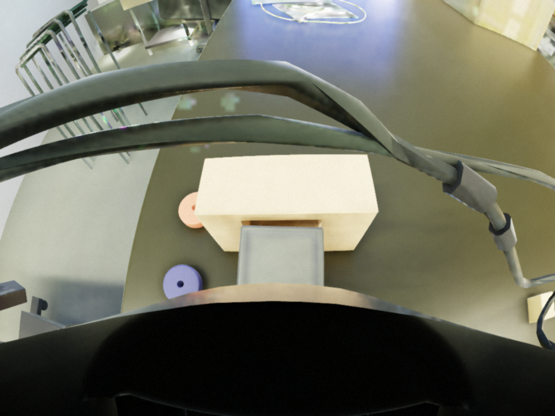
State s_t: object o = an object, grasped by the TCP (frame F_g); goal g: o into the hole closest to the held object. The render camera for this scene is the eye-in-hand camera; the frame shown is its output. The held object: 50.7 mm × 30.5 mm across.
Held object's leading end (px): (282, 232)
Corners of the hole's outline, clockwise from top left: (240, 220), (322, 219), (318, 237), (248, 238)
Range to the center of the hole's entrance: 17.6 cm
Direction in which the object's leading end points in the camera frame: [0.03, -0.93, 0.36]
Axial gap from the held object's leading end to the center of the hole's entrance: 4.6 mm
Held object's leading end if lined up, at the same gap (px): (282, 236)
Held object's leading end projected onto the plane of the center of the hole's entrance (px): (282, 226)
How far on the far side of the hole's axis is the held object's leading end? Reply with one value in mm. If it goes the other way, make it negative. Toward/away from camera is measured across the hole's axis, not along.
-6.8
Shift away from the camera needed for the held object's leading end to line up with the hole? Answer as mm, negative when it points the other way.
6.8
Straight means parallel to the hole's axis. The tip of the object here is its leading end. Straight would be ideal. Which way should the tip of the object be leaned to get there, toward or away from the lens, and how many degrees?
Away from the lens, 6°
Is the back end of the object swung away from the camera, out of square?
Yes
